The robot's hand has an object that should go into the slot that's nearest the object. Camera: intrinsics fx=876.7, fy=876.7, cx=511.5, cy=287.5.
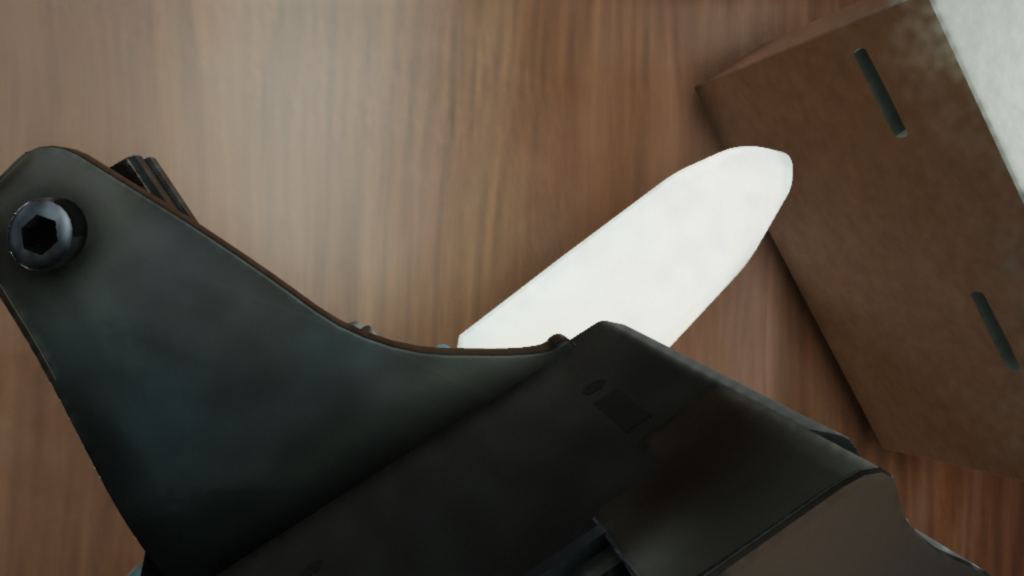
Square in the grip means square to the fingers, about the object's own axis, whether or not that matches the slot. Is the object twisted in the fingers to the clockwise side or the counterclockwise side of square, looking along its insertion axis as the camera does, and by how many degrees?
the counterclockwise side, 4 degrees
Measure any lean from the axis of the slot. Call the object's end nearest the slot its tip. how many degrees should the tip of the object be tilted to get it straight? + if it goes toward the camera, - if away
+7°
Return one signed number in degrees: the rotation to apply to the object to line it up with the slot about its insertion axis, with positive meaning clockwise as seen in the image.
3
